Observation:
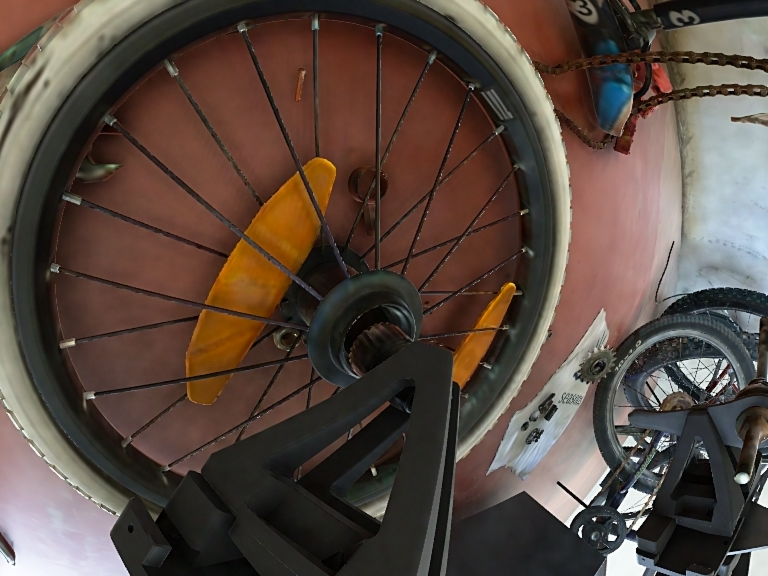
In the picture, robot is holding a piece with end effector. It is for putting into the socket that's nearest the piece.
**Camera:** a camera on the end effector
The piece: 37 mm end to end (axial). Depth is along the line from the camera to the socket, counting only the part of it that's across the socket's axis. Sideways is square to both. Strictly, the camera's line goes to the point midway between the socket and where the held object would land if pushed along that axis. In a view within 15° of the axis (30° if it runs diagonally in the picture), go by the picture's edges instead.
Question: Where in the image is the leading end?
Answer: [372, 345]
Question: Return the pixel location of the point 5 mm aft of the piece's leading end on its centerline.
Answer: [379, 352]
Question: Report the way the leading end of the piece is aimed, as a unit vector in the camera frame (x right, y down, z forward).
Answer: [-0.60, -0.45, 0.66]
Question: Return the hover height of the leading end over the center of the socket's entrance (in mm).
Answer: 8 mm
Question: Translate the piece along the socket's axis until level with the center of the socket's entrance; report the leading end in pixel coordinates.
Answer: [362, 336]
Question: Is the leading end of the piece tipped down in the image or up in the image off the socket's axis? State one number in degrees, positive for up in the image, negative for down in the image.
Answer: 0
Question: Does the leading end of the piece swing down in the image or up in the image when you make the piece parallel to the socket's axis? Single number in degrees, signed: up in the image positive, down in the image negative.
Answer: 0
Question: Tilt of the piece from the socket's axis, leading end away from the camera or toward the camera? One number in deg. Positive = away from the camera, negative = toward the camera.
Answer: -11
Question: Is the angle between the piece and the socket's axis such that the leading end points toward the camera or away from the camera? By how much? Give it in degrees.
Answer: toward, 11°
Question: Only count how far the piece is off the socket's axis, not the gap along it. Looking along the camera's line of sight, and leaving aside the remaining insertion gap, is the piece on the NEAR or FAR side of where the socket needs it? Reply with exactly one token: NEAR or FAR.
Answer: NEAR
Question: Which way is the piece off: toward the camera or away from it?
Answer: Toward the camera, 9 mm.
